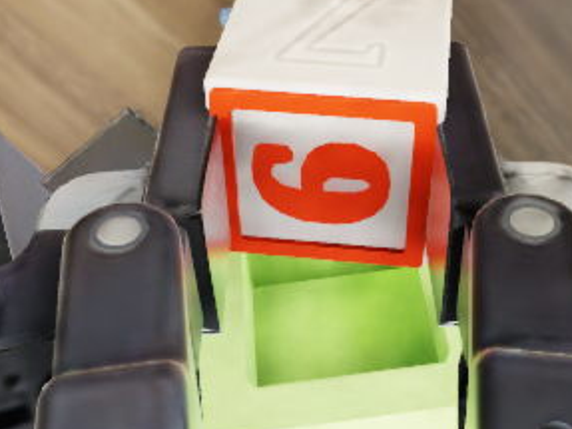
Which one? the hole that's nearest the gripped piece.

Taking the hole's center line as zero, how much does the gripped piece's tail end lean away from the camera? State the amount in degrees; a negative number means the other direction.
3.7

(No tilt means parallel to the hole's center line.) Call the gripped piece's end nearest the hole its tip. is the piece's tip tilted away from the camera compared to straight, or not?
no

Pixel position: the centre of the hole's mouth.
(338, 292)

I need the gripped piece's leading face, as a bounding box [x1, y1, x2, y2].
[217, 124, 436, 274]

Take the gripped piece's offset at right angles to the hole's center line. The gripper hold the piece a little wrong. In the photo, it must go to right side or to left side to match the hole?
Left side

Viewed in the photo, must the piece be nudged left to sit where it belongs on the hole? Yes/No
Yes

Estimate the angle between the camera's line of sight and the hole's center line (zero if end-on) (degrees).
37.3

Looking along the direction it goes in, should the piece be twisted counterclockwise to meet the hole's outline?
Yes.

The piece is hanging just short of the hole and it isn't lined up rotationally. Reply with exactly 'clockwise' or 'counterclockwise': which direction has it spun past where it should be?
clockwise

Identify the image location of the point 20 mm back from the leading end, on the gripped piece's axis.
(334, 87)

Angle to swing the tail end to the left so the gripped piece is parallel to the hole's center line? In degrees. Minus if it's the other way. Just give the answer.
4.1

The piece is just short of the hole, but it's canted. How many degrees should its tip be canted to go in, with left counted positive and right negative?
-4.1°

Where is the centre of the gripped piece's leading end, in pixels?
(334, 192)

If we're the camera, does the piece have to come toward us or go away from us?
toward us

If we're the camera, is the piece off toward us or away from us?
away from us

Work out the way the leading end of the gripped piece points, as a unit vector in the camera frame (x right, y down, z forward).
[0.00, 0.78, 0.63]

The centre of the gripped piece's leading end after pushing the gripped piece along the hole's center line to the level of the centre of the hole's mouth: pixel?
(342, 268)
